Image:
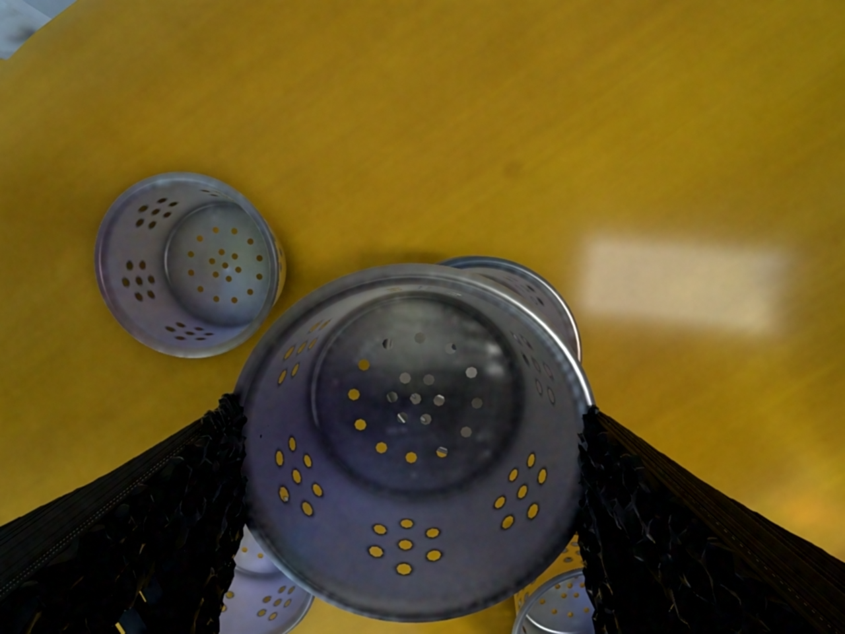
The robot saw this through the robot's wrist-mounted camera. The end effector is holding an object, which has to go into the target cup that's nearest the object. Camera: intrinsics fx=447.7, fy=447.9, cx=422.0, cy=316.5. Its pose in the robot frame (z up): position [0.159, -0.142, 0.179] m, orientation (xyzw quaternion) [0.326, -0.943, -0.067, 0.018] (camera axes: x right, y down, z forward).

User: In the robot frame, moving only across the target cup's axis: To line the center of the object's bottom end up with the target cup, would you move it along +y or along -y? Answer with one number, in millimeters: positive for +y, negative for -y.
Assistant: -14.3

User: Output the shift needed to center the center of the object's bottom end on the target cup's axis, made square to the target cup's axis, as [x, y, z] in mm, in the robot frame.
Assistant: [-15.9, -14.3, 0.0]

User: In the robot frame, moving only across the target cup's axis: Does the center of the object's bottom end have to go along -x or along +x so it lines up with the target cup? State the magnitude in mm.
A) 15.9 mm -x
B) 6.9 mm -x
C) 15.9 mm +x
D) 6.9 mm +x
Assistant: A

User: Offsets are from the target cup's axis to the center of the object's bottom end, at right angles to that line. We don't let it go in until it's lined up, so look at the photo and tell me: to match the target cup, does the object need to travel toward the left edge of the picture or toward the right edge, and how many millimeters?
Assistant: Toward the right edge, 21.3 mm

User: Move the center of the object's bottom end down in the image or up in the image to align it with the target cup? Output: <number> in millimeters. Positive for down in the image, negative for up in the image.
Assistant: -1.5

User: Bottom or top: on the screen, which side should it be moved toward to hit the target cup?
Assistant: top
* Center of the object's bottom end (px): (415, 398)
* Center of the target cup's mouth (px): (477, 361)
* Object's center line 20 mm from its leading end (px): (414, 424)
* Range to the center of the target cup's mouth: 16.2 cm
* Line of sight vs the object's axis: 17°
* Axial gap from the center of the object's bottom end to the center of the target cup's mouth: 36.4 mm
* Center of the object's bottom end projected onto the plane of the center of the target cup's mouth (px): (418, 365)
